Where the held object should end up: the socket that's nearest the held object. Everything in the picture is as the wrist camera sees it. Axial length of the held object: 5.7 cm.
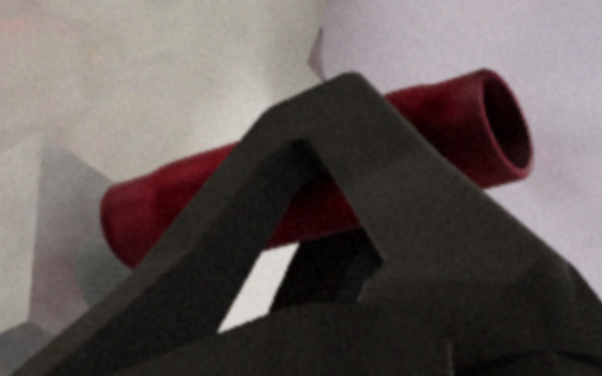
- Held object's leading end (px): (133, 229)
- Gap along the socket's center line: 5 mm
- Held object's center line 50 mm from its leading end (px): (451, 139)
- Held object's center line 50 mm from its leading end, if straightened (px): (442, 79)
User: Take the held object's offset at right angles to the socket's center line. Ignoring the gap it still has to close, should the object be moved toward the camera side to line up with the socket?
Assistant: Yes
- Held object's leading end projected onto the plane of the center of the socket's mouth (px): (105, 242)
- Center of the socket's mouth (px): (116, 287)
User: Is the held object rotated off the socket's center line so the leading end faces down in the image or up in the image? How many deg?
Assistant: Up, 8°
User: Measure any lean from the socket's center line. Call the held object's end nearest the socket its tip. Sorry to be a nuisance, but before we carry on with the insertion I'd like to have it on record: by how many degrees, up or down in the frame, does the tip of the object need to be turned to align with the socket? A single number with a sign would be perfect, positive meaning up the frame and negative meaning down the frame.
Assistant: -8°
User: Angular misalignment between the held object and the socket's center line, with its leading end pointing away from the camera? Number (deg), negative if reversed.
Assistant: 6
